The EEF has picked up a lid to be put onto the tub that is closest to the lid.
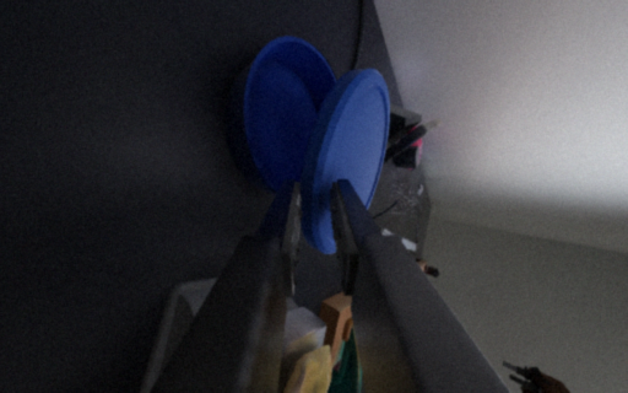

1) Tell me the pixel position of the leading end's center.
[348, 168]

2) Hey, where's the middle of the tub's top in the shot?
[310, 130]

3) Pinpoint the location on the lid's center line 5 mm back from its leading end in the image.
[356, 170]

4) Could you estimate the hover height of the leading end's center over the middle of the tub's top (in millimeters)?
24.8 mm

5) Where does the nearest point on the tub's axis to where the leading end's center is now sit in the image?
[346, 128]

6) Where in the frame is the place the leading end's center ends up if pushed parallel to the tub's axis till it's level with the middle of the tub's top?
[315, 166]

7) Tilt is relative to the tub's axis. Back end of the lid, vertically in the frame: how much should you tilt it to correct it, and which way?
8°, up

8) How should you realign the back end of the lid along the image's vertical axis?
Tilt it up

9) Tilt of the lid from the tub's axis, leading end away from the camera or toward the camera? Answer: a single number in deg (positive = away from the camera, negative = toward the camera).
-5

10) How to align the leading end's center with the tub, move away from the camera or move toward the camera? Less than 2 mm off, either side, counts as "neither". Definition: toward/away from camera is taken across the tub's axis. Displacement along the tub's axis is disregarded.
Toward

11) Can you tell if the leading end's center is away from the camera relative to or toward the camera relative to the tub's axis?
Away
